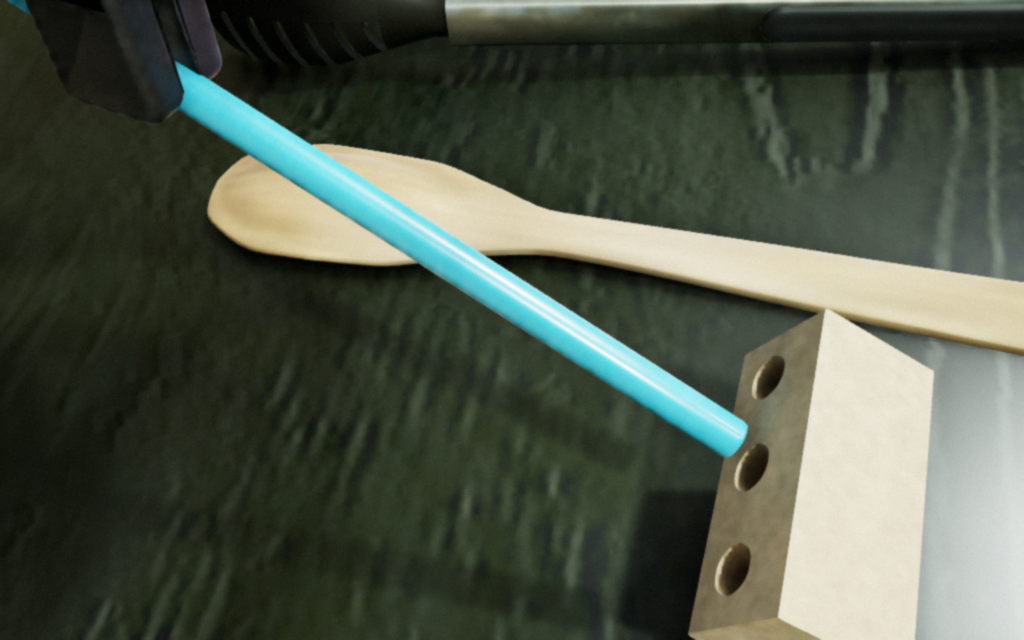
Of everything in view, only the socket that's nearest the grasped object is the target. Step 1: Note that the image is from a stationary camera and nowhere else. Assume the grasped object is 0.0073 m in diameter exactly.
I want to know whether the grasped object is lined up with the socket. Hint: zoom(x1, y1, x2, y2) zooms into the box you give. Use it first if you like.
zoom(580, 280, 830, 530)
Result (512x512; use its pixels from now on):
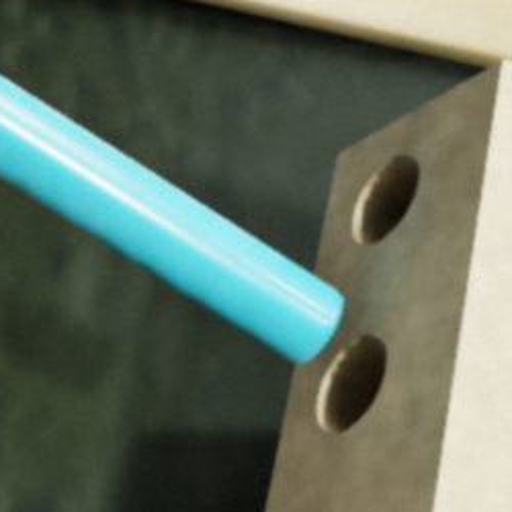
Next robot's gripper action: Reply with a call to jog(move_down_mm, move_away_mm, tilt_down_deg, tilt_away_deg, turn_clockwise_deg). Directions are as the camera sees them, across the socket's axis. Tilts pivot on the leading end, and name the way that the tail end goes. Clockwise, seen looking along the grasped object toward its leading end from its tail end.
jog(2.7, -2.8, 4, -12, 0)
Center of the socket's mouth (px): (350, 383)
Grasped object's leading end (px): (323, 332)
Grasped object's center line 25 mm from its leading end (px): (74, 173)
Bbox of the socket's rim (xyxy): [316, 334, 386, 433]
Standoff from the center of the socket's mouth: 2.9 mm
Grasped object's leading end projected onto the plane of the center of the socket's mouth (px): (351, 347)
